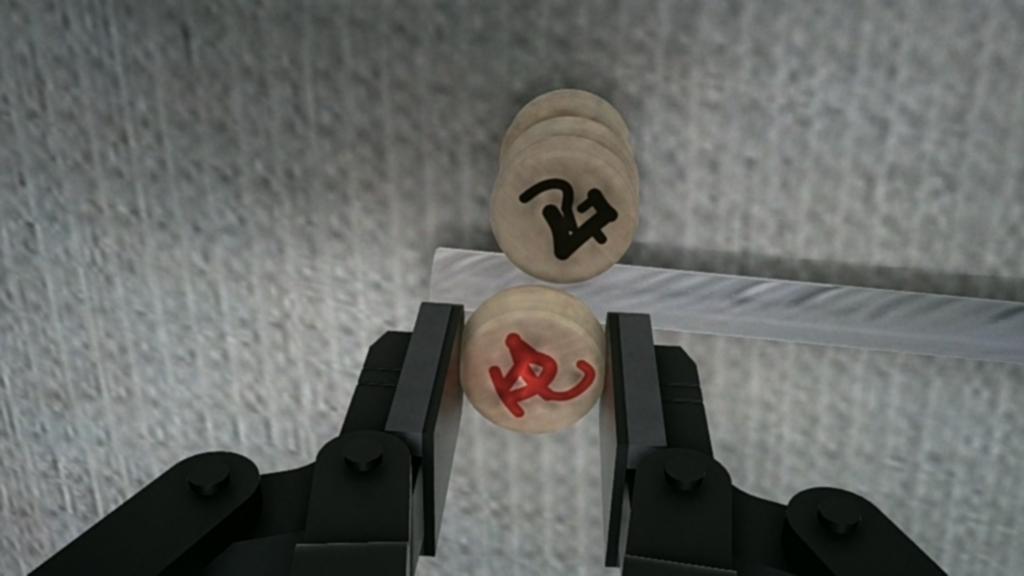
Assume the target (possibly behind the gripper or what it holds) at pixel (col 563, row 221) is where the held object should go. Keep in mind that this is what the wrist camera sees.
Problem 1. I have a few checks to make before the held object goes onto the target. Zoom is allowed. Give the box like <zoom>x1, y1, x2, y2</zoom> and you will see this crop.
<zoom>270, 76, 770, 576</zoom>
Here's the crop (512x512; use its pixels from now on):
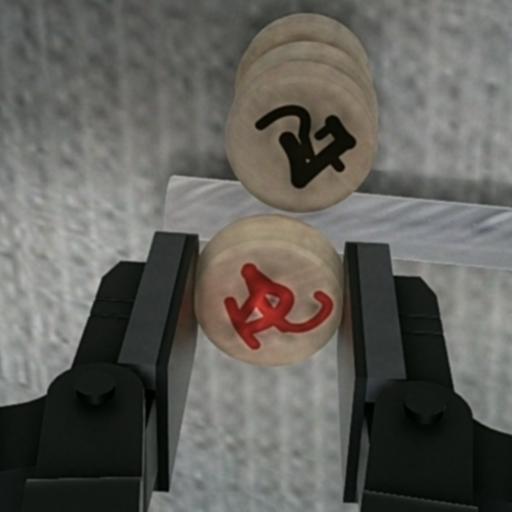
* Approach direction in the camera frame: [0.06, -0.41, 0.91]
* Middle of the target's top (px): x=300, y=149
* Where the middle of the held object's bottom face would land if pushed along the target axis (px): x=271, y=262

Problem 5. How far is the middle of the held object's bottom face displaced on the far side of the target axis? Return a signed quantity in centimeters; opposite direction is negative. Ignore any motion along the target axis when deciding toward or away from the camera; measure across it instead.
2.1

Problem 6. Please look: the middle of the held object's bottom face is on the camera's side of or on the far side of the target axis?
Far side
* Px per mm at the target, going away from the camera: 5.8

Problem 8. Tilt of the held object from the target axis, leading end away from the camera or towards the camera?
Towards

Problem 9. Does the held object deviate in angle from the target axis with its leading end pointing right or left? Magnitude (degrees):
Left, 0.4°
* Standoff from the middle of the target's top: 0.4 cm
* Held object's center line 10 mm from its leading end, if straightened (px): x=267, y=301
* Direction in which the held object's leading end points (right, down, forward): [0.06, -0.47, 0.88]
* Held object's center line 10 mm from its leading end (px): x=268, y=305
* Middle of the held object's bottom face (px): x=270, y=272
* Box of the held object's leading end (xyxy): [199, 209, 341, 332]
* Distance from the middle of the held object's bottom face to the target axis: 2.1 cm
